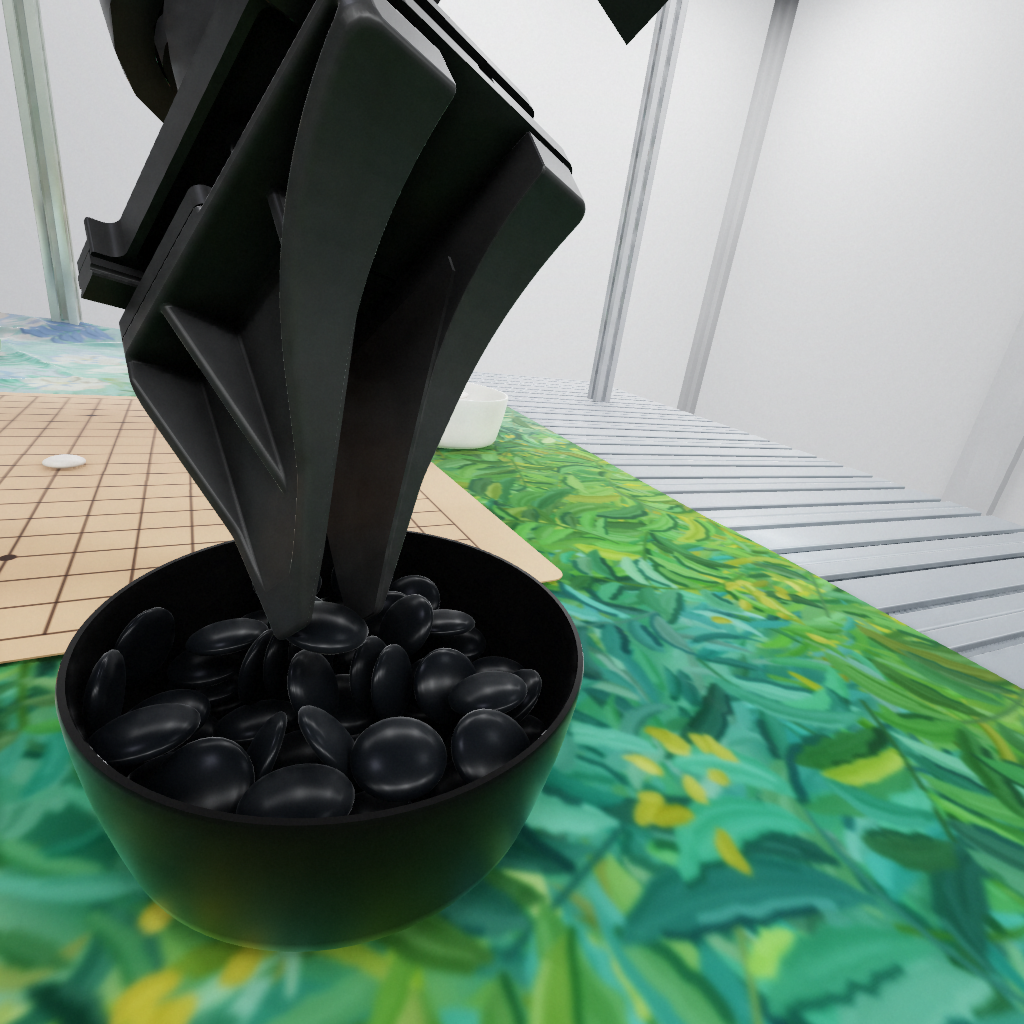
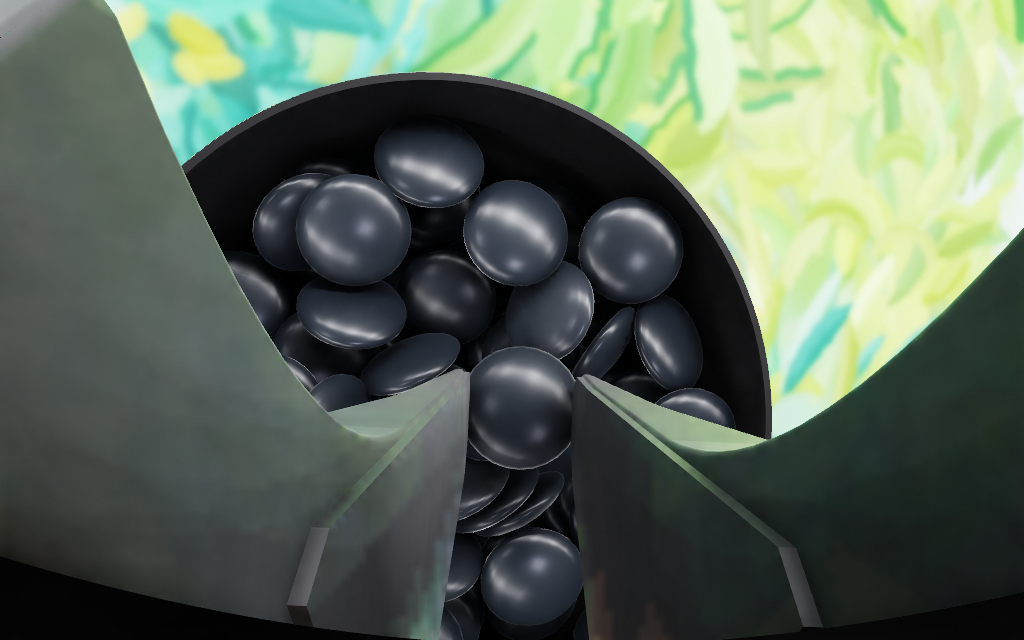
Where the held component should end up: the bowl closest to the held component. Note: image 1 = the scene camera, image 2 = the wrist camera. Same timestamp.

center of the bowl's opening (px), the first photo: [354, 618]
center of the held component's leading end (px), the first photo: [324, 631]
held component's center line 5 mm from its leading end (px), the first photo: [328, 614]
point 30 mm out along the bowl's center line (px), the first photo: [357, 519]
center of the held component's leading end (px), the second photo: [520, 407]
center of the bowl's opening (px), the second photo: [451, 427]
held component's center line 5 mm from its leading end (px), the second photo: [522, 407]
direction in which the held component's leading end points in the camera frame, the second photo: [-0.06, 0.11, 0.99]
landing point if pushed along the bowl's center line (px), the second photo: [516, 405]
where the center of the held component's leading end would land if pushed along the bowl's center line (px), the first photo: [323, 641]
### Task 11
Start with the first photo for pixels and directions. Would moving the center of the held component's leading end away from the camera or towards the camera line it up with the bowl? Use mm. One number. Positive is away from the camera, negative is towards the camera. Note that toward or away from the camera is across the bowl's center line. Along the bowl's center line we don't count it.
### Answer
+10
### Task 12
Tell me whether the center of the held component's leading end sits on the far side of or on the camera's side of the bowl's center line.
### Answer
camera's side
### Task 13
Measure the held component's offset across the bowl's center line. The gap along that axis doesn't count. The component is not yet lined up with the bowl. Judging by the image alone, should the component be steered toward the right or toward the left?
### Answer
Toward the right
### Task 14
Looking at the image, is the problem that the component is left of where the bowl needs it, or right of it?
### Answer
It's left of it.
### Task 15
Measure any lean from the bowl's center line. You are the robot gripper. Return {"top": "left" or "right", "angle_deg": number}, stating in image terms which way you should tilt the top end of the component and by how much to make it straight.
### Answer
{"top": "left", "angle_deg": 10}
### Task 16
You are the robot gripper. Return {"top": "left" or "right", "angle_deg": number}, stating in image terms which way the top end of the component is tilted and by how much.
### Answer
{"top": "right", "angle_deg": 10}
